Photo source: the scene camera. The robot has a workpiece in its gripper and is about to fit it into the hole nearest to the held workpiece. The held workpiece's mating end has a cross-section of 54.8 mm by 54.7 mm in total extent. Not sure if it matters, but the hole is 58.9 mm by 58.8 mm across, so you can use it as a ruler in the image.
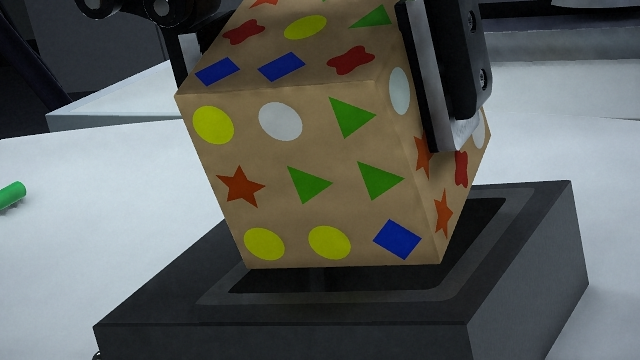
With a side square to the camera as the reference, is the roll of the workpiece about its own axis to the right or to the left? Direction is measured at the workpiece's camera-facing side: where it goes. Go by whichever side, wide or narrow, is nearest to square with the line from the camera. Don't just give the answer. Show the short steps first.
Across its leading end, its midline runs from (283, 208) to (469, 197)
Square to the camera, that would run from (278, 239) to (469, 166)
So it's rolled about 30° to the left
Answer: Left
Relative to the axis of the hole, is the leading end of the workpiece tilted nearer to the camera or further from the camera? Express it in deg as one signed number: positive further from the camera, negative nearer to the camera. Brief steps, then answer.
If it were straight, the workpiece would be seen about 71° from end-on
It's seen about 56° from end-on
Its tail end leans 71 - 56 = 15° nearer to the camera, so its leading end points further from the camera
Answer: 15
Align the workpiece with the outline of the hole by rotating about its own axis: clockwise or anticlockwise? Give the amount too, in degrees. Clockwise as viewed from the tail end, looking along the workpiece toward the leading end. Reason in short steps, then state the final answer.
Across its leading end, its midline runs from (283, 208) to (469, 197)
Matched to the hole, that would run from (284, 207) to (468, 199)
So it's rolled about 1° anticlockwise
Answer: Clockwise, 1°
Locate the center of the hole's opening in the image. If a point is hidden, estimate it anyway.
(371, 243)
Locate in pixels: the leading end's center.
(373, 203)
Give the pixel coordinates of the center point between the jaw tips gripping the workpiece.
(345, 165)
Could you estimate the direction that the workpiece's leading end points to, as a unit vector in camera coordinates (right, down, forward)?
[0.32, 0.79, 0.53]
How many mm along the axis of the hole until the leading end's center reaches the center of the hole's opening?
10.7 mm
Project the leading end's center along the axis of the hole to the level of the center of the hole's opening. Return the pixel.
(381, 240)
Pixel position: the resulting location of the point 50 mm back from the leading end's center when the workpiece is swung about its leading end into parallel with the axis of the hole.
(332, 20)
